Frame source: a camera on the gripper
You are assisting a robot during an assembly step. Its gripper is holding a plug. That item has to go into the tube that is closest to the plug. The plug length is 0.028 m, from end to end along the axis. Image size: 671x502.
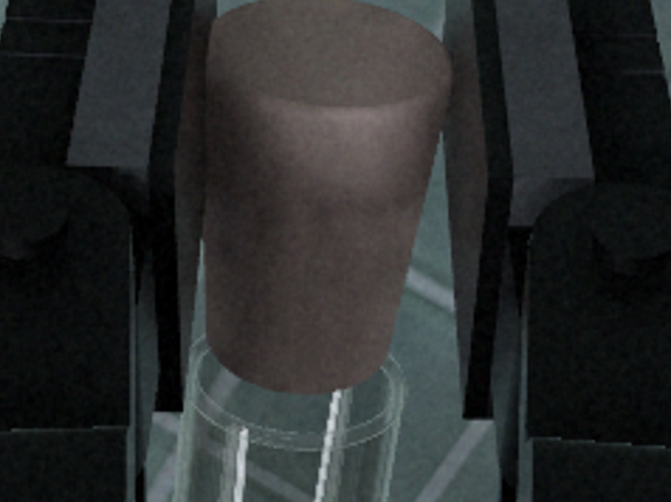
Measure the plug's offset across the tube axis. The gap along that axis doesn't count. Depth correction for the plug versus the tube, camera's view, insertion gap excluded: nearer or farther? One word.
farther
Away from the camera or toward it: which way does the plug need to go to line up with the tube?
away
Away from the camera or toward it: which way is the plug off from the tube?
toward
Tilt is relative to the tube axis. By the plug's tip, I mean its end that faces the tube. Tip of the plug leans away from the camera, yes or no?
Yes
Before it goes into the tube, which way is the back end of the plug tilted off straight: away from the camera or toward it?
The back end is tilted 3° toward the camera.
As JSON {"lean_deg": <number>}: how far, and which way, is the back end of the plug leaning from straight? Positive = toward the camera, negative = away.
{"lean_deg": 3}
